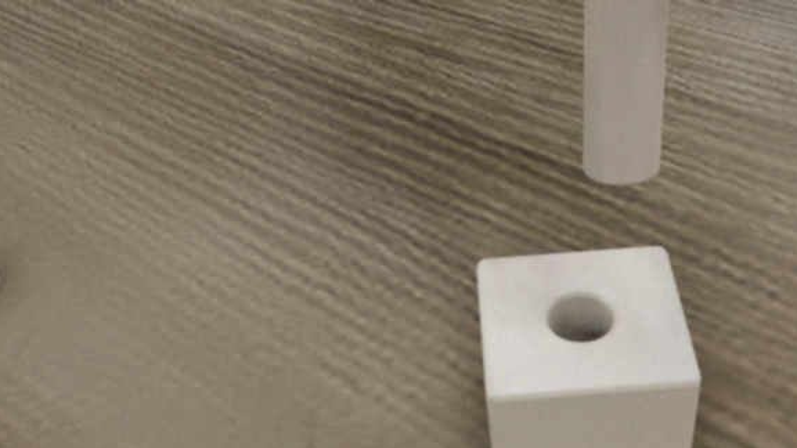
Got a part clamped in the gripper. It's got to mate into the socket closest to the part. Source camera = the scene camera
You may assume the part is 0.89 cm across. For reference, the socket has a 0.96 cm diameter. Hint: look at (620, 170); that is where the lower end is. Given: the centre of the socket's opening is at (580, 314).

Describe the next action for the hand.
Tilt the part's top 11° toward the camera, pivoting on its lower end. Move the part 4.9 mm left and 7.5 mm away from the camera. Then slide it straight in.
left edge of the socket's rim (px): (545, 313)
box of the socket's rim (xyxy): [545, 290, 615, 339]
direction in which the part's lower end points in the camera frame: [0.10, 0.83, 0.55]
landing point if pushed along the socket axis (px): (613, 353)
